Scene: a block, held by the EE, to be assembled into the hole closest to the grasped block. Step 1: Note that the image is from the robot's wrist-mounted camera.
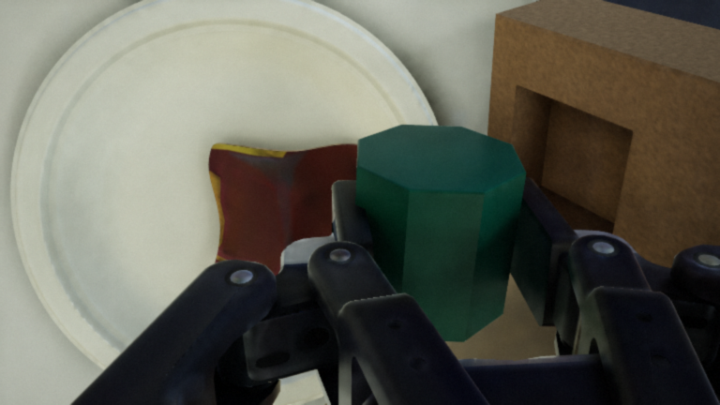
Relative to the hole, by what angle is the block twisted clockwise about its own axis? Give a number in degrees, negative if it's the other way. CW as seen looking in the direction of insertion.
-1.1
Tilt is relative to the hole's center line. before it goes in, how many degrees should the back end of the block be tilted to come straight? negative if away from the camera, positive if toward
-10.8°
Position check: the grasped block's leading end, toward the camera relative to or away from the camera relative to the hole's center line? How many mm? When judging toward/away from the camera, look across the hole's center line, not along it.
Toward, 1 mm
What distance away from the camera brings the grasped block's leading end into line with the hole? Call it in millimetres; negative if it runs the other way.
1
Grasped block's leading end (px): (477, 204)
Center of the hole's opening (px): (561, 171)
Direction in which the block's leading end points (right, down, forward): [0.71, -0.31, 0.63]
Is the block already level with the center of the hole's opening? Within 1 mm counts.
No
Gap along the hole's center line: 32 mm
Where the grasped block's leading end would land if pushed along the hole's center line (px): (559, 165)
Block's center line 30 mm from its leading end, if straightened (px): (387, 247)
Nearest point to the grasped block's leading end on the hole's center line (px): (479, 211)
